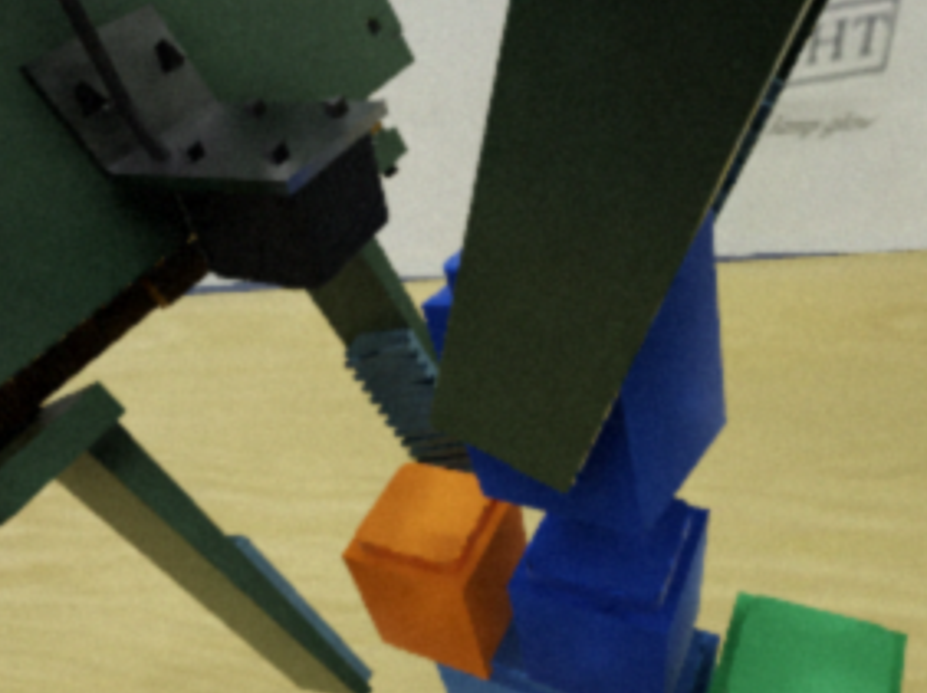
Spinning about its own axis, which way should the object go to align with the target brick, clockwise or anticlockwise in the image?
It should go anticlockwise.
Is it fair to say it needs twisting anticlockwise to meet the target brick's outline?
Yes
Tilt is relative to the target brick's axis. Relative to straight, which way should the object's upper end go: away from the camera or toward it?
Its upper end should go toward the camera.
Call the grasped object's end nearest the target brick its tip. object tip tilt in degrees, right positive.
6
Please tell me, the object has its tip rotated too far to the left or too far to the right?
Too far to the right.
